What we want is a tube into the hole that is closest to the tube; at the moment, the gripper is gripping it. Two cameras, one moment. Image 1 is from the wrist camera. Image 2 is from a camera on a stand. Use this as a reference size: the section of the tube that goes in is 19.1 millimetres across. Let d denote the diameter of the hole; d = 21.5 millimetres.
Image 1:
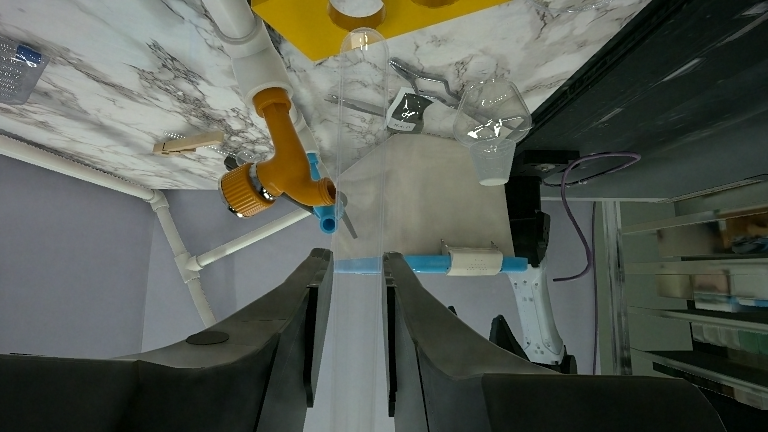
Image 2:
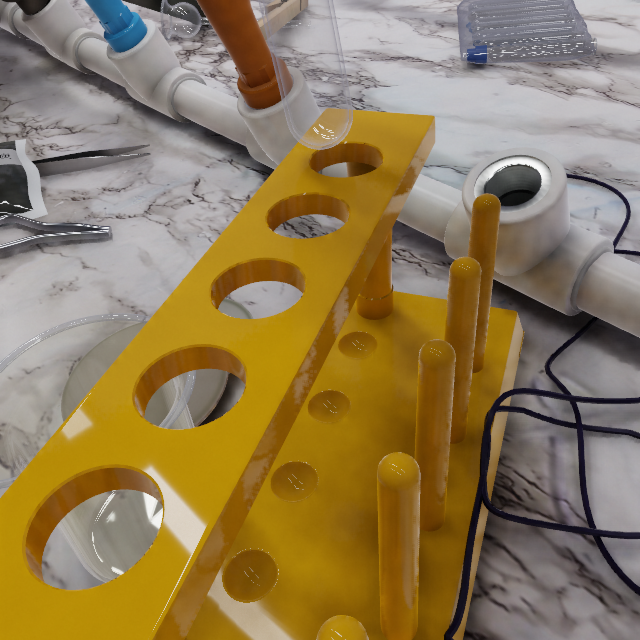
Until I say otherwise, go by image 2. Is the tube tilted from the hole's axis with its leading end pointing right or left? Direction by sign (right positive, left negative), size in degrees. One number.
7
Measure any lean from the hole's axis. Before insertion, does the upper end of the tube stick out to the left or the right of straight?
left
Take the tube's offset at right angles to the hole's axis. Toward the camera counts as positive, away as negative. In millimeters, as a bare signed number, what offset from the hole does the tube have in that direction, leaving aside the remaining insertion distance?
-1
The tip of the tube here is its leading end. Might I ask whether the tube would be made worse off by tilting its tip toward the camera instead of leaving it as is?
Yes
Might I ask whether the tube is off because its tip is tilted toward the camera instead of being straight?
Yes
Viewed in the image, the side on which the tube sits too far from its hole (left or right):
Left
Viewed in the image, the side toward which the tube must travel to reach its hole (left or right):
Right
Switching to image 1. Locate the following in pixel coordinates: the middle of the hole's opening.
(356, 13)
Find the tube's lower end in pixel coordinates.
(365, 29)
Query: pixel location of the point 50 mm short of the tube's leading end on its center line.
(361, 158)
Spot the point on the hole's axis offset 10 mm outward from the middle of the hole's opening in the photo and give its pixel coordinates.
(356, 36)
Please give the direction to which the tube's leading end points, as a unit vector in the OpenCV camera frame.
[0.04, -1.00, -0.07]
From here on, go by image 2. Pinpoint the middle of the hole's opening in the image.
(346, 158)
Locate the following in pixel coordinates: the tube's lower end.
(326, 147)
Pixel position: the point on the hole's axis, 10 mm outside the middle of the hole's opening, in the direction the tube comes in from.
(344, 127)
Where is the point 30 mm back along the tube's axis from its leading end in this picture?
(304, 41)
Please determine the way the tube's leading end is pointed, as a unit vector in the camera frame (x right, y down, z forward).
[0.21, 0.85, 0.49]
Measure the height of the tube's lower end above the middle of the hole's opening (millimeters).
3 mm
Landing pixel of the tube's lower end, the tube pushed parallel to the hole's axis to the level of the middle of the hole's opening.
(327, 158)
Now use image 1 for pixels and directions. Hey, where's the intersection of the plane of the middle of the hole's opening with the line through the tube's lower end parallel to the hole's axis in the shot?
(365, 21)
